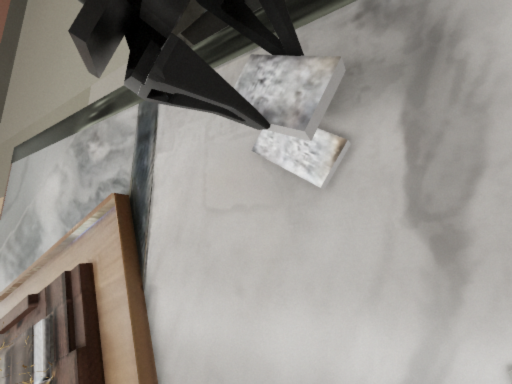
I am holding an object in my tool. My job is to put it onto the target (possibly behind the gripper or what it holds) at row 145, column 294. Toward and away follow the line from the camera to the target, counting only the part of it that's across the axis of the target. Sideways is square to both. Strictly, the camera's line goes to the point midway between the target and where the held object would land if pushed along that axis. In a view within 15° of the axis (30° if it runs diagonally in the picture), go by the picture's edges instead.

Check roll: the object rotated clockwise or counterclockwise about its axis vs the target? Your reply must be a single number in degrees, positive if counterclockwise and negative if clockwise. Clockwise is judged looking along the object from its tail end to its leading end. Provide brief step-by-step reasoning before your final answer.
Across its leading end, its midline runs from (265, 129) to (297, 67)
Matched to the target, that would run from (262, 128) to (300, 68)
So it's rolled about 8° counterclockwise
Answer: 8
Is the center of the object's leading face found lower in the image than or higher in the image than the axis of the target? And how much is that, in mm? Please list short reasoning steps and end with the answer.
Leading end at (281, 98), target at (294, 145)
Gap along the axis ≈ 47.5 mm
Pushed straight on, it lands at (306, 124)
Its miss has a component of 24.1 px toward the top of the picture
Scale that way ≈ 1.2 px/mm
Offset = 24.1 / 1.2 = 20.1 mm
Answer: 20.1 mm higher
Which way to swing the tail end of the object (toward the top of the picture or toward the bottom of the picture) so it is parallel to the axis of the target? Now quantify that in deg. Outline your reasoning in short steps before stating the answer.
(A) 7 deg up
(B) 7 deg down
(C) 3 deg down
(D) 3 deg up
Leading end at (281, 98)
10 mm back along its center line: (275, 89)
If it were straight, that would be at (274, 91)
The difference has a component of 1.9 px toward the top of the picture
At about 1.57 px/mm, that's 1.9 / 1.57 = 1.2 mm
Its tail end leans asin(1.2 / 10) = 7° that way, so its leading end points toward the bottom of the picture
Answer: B
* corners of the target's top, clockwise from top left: (271, 110), (348, 139), (320, 188), (250, 150)
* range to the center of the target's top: 22.7 cm
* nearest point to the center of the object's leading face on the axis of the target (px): (266, 124)
